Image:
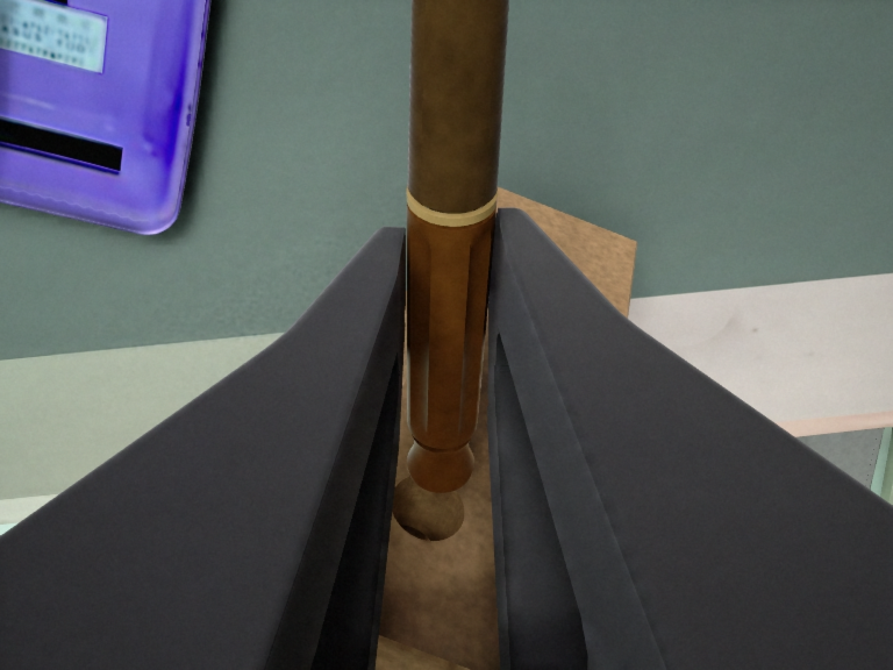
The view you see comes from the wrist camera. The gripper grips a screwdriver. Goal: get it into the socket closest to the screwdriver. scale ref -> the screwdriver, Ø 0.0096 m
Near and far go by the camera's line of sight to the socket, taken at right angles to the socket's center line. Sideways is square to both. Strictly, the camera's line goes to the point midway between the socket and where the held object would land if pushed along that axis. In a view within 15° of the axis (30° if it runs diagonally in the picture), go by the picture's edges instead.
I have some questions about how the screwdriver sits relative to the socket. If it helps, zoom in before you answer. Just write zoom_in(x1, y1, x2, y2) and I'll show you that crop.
zoom_in(300, 220, 650, 570)
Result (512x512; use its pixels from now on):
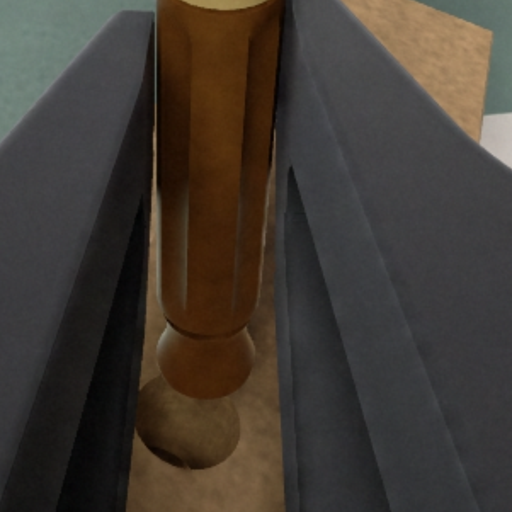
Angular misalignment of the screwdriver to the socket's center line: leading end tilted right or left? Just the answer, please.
right
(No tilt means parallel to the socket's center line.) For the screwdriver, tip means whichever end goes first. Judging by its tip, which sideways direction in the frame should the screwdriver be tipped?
Left
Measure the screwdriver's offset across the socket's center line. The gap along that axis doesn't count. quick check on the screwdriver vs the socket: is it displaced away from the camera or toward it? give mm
away from the camera, 3.0 mm
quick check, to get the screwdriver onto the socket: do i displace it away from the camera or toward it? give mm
toward the camera, 3.0 mm
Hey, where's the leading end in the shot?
[205, 361]
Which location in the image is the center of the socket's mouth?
[187, 419]
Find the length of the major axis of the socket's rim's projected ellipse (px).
112
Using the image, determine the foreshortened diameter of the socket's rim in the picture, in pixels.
92
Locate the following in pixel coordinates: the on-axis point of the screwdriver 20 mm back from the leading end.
[211, 224]
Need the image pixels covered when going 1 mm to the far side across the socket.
8.3
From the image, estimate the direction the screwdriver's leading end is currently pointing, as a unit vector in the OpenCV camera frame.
[-0.03, 0.70, 0.71]
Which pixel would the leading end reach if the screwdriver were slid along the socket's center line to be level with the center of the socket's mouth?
[189, 393]
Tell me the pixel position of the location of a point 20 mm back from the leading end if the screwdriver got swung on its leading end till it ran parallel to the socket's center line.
[268, 232]
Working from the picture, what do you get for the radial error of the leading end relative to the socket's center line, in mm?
3.1
